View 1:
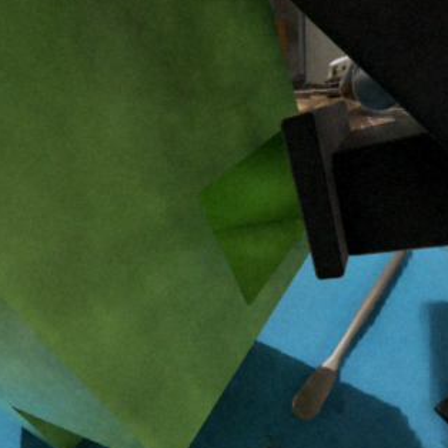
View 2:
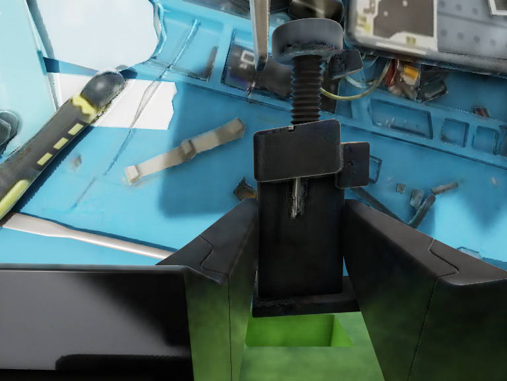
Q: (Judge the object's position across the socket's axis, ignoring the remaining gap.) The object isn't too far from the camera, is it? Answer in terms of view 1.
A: No, it isn't.
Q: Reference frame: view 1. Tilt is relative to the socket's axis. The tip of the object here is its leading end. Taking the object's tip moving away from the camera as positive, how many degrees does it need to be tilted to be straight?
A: 8°
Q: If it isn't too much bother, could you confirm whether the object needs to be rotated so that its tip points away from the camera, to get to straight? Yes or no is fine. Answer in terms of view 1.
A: Yes
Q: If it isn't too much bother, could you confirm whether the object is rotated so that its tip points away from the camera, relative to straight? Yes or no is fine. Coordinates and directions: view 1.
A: No
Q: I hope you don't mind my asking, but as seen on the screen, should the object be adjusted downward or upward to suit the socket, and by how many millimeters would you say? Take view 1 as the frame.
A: Downward, 3 mm
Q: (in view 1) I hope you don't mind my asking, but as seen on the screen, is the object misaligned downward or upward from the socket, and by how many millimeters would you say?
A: Upward, 3 mm
